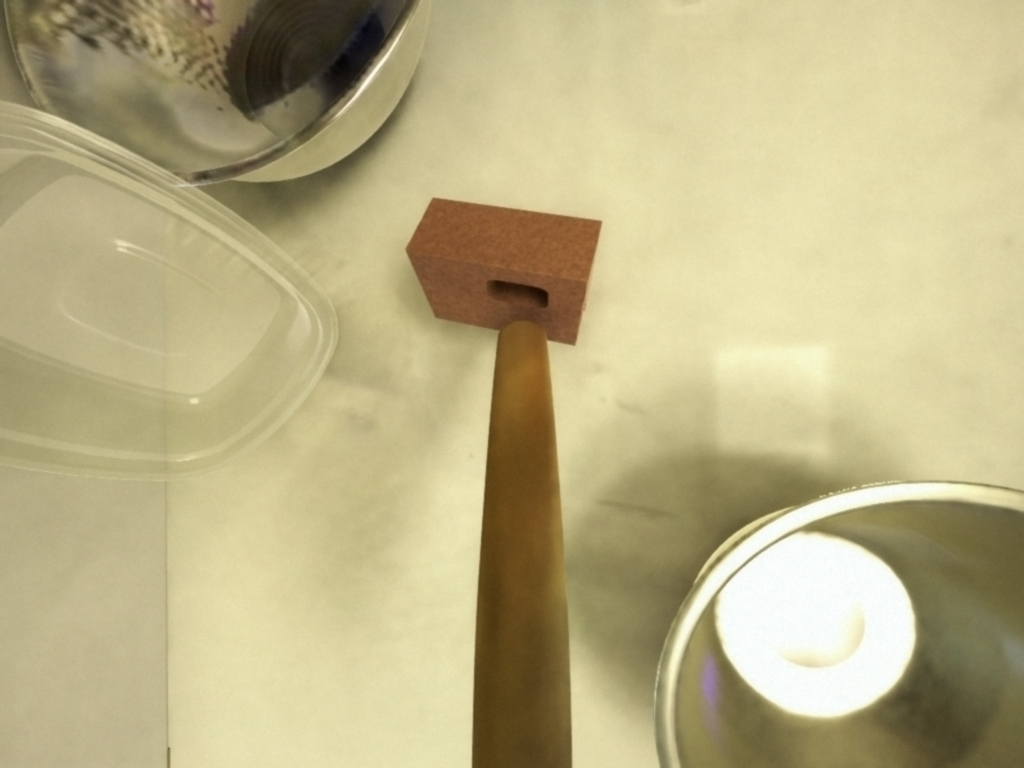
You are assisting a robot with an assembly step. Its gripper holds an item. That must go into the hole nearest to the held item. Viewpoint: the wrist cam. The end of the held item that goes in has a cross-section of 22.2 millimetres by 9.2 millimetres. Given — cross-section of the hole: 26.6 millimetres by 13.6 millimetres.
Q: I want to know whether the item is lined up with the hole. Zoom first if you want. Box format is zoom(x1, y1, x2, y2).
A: zoom(330, 240, 620, 530)
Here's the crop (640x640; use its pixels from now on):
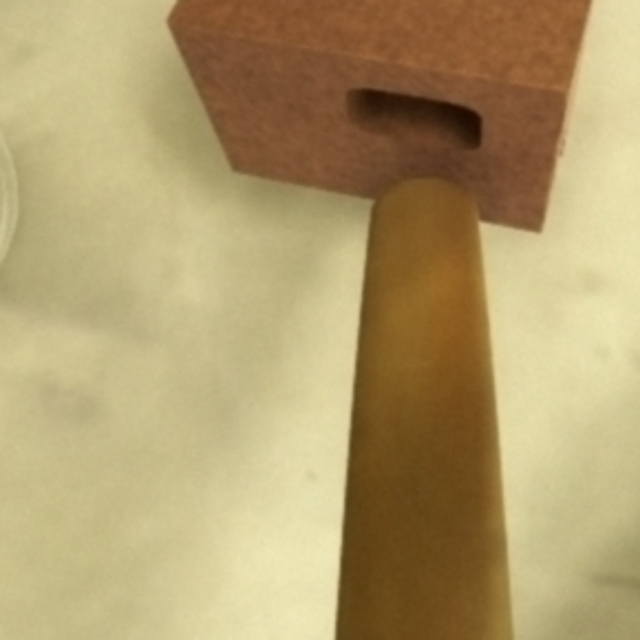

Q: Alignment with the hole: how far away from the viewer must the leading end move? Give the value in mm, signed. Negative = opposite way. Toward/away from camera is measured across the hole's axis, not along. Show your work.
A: Leading end at (424, 194), hole at (413, 119)
Gap along the axis ≈ 7.7 mm
Pushed straight in, it lands at (434, 163)
Its miss has a component of 34.9 px away from the viewer
Scale that way ≈ 3.01 px/mm
Offset = 34.9 / 3.01 = 11.6 mm
Final answer: -11.6

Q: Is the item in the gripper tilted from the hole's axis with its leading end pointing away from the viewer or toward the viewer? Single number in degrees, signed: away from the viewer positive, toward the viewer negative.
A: 15

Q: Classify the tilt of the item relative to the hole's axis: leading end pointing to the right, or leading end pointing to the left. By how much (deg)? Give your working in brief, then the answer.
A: Leading end at (424, 194)
50 mm back along its center line: (424, 412)
If it were straight, that would be at (352, 427)
The difference has a component of 60.1 px to the right
At about 5.89 px/mm, that's 60.1 / 5.89 = 10.2 mm
Its tail end leans asin(10.2 / 50) = 12° that way, so its leading end points to the left
Final answer: left, 12°
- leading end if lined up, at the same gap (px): (402, 152)
